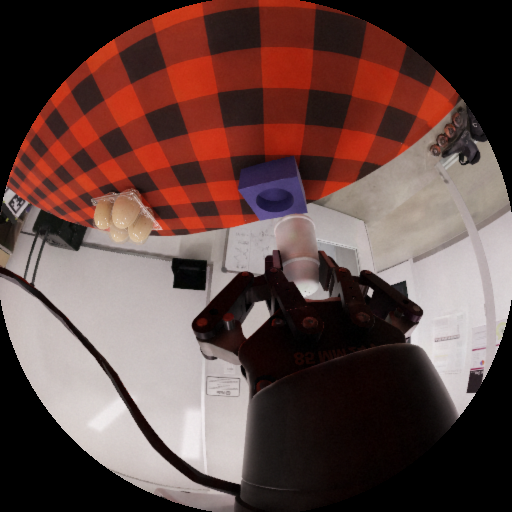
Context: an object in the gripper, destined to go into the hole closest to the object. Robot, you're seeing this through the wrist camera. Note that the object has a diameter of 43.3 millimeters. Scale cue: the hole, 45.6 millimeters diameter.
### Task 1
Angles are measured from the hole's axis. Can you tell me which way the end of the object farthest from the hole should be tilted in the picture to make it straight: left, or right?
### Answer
Left
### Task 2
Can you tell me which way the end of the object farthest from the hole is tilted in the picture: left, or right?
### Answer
Right
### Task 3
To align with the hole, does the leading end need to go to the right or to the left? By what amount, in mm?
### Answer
Left, 20.3 mm
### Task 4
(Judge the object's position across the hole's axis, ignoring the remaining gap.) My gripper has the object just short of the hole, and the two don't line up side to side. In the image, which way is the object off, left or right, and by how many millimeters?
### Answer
Right, 20.3 mm
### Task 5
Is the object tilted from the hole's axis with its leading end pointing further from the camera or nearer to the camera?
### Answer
Further
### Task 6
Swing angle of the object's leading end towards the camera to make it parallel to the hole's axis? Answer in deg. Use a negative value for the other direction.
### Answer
11
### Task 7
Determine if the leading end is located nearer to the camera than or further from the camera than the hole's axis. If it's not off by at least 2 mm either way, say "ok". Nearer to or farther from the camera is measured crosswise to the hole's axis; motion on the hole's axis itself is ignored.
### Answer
Nearer
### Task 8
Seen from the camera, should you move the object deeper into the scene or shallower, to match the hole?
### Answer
Deeper
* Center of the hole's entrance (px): (275, 201)
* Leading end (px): (294, 228)
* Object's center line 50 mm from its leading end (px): (300, 270)
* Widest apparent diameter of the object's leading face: 41 px
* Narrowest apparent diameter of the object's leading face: 27 px
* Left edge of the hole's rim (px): (256, 202)
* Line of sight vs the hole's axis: 51 degrees
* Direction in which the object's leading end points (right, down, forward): [0.02, -0.84, 0.55]
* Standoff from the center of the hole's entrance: 40.6 mm
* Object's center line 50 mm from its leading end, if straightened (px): (296, 274)
